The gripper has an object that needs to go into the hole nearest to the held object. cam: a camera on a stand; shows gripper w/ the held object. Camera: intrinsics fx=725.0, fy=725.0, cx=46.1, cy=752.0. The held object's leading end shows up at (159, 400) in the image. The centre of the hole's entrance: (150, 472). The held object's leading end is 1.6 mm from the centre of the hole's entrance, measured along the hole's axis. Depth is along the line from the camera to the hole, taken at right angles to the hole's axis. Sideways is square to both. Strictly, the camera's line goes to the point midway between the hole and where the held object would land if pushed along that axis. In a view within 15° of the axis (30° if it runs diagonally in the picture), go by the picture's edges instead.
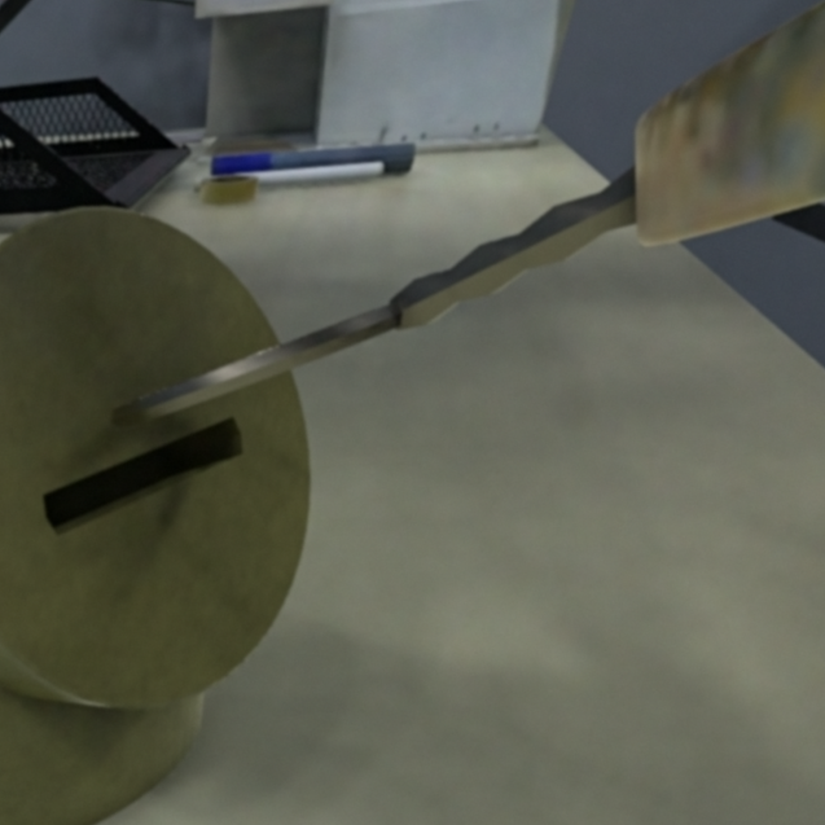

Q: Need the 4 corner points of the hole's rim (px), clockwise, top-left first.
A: (38, 496), (236, 414), (246, 452), (53, 538)
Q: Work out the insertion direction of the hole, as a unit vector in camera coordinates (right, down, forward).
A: [-0.50, -0.12, 0.86]
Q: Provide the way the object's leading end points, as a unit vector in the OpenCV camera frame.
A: [-0.49, -0.19, 0.85]
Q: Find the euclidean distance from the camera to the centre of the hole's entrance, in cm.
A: 8.4 cm
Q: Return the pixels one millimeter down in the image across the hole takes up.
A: 9.8
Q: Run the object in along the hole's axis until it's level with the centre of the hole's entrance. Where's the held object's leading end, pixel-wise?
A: (150, 404)
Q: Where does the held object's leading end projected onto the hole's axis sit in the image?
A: (159, 469)
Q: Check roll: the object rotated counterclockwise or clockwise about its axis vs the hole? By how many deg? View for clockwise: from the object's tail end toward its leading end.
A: 0.5° counterclockwise
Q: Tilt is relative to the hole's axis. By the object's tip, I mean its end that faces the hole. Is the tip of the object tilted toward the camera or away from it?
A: away
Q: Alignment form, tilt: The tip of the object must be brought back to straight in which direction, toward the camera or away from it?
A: The tip must be brought back 2.1° toward the camera.
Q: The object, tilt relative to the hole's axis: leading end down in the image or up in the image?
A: Up
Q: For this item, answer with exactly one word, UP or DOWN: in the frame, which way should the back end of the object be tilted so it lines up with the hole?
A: UP
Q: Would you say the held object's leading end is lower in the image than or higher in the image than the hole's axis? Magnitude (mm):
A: 6.3 mm higher
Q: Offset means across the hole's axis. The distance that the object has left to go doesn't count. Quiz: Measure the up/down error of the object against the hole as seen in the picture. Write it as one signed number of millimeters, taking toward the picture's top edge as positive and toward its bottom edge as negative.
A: +6.3 mm
